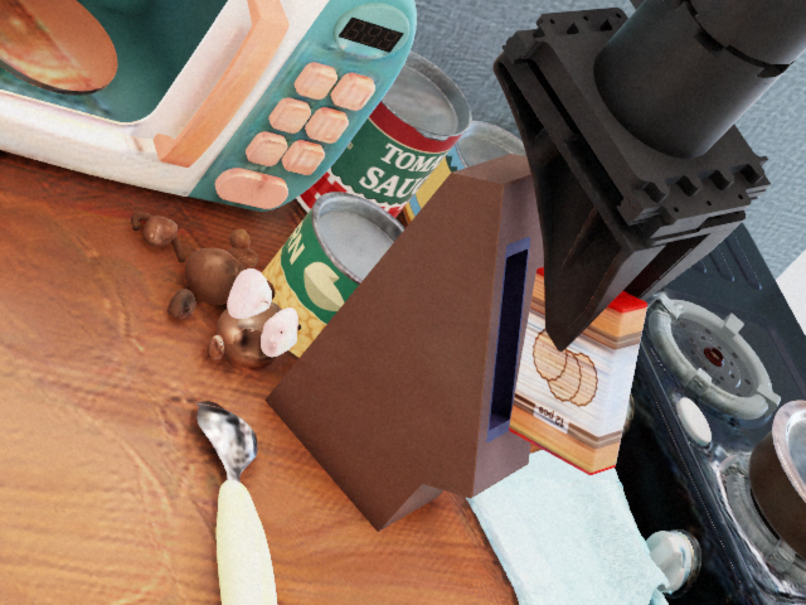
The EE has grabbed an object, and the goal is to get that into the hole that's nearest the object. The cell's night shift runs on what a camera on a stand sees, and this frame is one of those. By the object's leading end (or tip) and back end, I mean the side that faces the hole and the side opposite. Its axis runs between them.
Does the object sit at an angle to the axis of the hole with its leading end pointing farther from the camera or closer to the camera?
Farther

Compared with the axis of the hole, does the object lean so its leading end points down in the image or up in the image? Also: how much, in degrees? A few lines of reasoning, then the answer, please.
Leading end at (534, 347)
30 mm back along its center line: (586, 374)
If it were straight, that would be at (597, 364)
The difference has a component of 12.4 px down in the image
At about 2.41 px/mm, that's 12.4 / 2.41 = 5.1 mm
Its back end leans asin(5.1 / 30) = 10° that way, so its leading end points up in the image
Answer: Up, 10 degrees

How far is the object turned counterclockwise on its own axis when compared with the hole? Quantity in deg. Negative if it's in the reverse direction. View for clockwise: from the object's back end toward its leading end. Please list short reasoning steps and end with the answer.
Across its leading end, its midline runs from (520, 427) to (549, 264)
Matched to the hole, that would run from (519, 427) to (550, 264)
So it's rolled about 1° counterclockwise
Answer: 1

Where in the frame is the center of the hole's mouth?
(508, 340)

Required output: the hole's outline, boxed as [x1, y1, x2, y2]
[488, 248, 528, 431]

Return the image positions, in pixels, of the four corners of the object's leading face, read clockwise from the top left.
(535, 267), (562, 261), (533, 423), (507, 430)

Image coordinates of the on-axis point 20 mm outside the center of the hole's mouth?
(549, 351)

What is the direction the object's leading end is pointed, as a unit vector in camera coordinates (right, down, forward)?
[-0.68, -0.36, 0.64]

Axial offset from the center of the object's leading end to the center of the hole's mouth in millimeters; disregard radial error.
12.6 mm

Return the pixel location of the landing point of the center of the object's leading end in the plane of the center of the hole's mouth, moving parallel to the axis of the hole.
(508, 340)

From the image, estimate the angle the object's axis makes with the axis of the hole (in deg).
16 degrees
